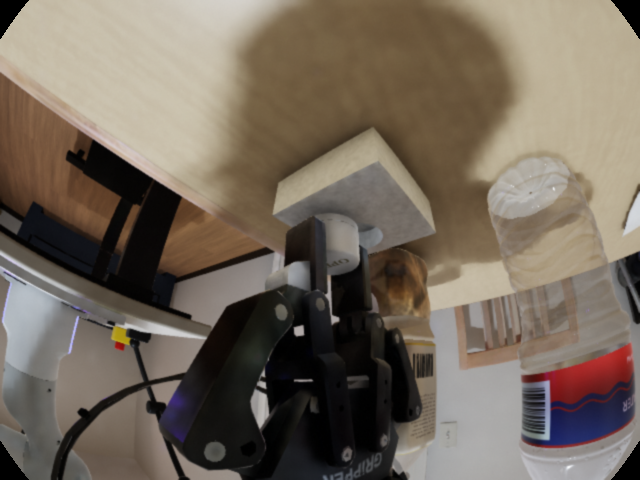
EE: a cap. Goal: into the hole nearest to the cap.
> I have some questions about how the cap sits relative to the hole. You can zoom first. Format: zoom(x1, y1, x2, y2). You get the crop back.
zoom(220, 130, 420, 330)
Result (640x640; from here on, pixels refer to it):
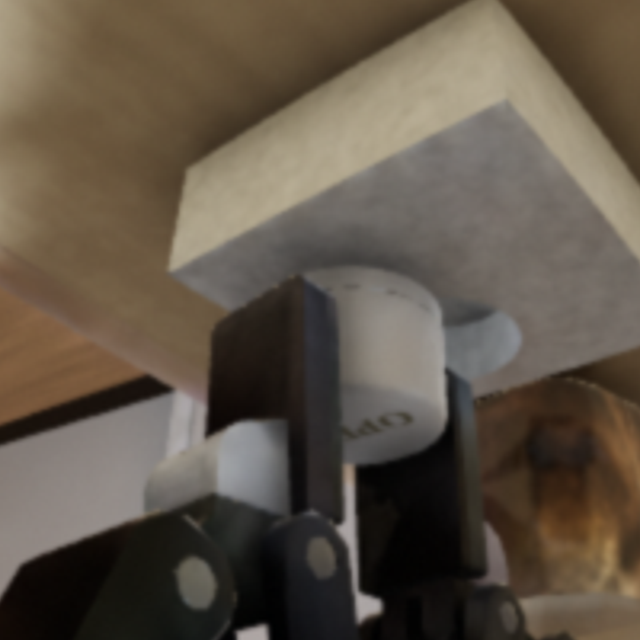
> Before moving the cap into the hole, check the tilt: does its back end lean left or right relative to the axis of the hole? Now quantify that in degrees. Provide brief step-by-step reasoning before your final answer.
Leading end at x=349, y=320
20 mm back along its center line: x=352, y=425
If it were straight, that would be at x=345, y=427
The difference has a component of 6.8 px right
At about 6.27 px/mm, that's 6.8 / 6.27 = 1.1 mm
Its back end leans asin(1.1 / 20) = 3° that way, so its leading end points left
So: right, 3°
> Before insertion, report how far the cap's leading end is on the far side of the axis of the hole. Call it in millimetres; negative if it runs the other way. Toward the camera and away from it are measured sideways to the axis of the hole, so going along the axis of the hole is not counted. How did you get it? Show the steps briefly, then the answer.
Leading end at x=349, y=320, hole at x=435, y=344
Gap along the axis ≈ 2.9 mm
Pushed straight in, it lands at x=350, y=305
Its miss has a component of 37.8 px to the near side
Scale that way ≈ 2.89 px/mm
Offset = 37.8 / 2.89 = 13.1 mm
So: -13.1
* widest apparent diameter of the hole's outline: 171 px
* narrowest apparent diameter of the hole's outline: 85 px
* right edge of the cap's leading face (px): x=440, y=316
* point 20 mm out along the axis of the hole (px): x=437, y=443
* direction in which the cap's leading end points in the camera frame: [0.00, -0.85, 0.52]
